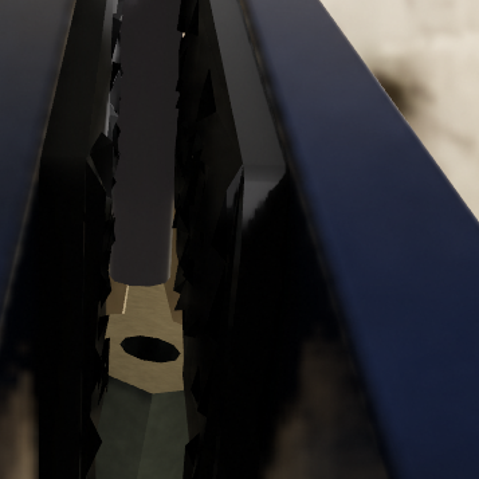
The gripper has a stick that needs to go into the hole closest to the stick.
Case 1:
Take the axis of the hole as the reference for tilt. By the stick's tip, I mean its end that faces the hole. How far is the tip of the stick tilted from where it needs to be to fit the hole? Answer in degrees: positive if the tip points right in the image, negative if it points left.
+7.2°
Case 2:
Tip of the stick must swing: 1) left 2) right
1
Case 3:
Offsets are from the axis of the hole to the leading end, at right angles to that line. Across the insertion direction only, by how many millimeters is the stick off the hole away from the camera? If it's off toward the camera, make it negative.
-7.8 mm
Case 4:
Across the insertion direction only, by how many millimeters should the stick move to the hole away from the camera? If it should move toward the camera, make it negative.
+7.8 mm
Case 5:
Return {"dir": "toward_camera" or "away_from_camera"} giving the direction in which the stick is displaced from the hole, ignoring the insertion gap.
{"dir": "toward_camera"}
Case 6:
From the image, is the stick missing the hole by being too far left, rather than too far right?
Yes
